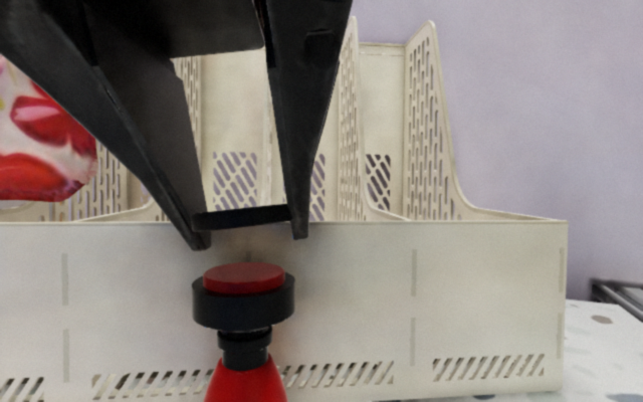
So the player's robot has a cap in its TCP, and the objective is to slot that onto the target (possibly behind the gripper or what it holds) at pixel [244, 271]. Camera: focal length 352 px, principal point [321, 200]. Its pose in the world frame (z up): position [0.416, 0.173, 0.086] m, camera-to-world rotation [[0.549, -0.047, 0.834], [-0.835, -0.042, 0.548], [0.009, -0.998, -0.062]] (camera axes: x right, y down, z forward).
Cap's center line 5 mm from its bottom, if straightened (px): [246, 212]

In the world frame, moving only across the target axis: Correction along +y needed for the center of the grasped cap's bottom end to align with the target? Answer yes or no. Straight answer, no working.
No
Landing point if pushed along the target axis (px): [246, 269]
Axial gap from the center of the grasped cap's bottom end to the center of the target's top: 18 mm

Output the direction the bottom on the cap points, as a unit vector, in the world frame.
[0.00, -0.14, -0.99]

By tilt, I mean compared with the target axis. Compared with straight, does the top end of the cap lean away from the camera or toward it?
away

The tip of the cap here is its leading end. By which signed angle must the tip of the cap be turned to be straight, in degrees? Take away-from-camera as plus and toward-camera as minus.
+6°

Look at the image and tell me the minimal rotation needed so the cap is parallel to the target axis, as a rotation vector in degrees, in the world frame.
[8, 0, 0]
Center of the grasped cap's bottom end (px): [246, 225]

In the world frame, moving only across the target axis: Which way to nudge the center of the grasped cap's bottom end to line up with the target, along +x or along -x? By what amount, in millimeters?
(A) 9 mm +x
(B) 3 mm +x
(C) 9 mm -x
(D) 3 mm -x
D
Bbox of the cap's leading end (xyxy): [192, 219, 296, 231]

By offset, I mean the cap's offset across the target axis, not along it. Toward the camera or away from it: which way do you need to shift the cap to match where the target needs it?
Toward
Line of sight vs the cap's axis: 88°

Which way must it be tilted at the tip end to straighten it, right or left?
left

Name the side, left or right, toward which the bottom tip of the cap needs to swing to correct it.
left
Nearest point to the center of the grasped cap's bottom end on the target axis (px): [244, 226]

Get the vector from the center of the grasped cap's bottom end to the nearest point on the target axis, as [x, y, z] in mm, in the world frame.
[-2.6, -1.8, 0.0]
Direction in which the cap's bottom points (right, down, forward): [0.11, 0.99, -0.02]
